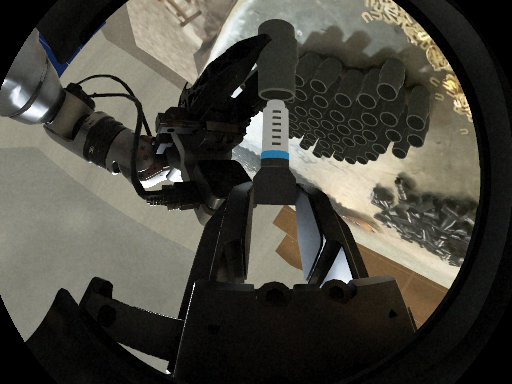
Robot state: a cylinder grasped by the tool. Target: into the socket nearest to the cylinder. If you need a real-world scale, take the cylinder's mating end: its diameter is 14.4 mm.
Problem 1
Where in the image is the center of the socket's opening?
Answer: (276, 95)
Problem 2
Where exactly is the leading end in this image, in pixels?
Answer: (275, 103)
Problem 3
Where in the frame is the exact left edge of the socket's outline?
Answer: (260, 95)
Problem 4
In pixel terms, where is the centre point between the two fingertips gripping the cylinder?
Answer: (274, 185)
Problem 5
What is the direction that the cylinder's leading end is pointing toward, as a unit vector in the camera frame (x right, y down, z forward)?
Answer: [0.03, -1.00, -0.01]
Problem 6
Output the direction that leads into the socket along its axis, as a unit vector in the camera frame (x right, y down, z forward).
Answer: [0.02, -0.99, -0.15]
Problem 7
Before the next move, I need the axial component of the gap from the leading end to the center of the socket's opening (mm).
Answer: 3 mm
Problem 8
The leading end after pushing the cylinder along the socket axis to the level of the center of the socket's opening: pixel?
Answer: (275, 97)
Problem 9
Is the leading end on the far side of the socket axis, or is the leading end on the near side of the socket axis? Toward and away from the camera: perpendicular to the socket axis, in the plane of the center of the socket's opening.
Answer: Far side
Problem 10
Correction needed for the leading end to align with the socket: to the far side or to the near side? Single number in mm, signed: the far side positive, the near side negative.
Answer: -3
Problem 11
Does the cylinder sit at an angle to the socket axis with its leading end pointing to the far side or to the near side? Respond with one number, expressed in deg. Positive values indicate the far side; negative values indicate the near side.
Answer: 8
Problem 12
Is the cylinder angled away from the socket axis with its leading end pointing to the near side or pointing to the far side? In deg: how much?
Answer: Far side, 8°
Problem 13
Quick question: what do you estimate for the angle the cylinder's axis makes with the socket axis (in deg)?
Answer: 8°
